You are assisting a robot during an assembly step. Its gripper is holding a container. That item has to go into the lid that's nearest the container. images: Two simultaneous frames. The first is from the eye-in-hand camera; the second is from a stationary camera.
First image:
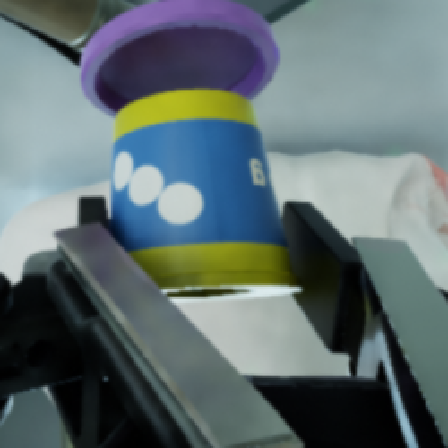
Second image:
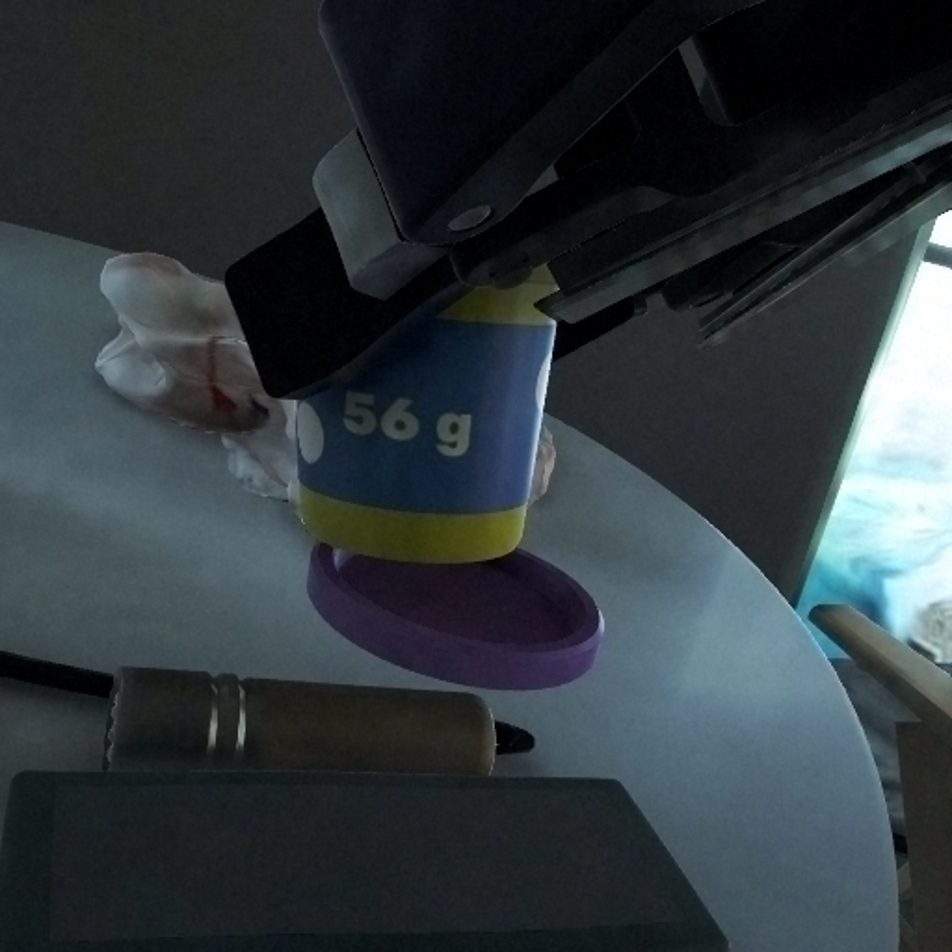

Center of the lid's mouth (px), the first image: [178, 78]
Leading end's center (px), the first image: [182, 115]
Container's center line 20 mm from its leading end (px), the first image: [189, 187]
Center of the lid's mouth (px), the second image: [461, 579]
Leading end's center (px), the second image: [411, 531]
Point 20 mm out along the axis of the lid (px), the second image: [491, 469]
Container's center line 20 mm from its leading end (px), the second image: [422, 415]
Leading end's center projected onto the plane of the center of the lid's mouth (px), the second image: [405, 557]
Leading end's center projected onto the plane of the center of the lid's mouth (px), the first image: [180, 100]
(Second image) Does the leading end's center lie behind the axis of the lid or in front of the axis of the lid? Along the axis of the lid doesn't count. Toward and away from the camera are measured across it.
Behind
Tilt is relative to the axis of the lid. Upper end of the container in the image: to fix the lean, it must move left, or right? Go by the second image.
right
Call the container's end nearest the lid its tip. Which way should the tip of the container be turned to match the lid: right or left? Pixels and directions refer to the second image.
Left
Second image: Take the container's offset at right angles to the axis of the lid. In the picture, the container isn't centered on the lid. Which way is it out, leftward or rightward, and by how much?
Leftward, 10.2 mm
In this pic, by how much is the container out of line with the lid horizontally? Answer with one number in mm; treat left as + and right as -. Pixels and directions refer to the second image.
+10.2 mm
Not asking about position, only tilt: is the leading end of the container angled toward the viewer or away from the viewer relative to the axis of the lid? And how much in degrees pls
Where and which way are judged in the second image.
5 deg toward
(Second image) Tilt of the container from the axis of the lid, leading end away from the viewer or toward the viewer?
Toward
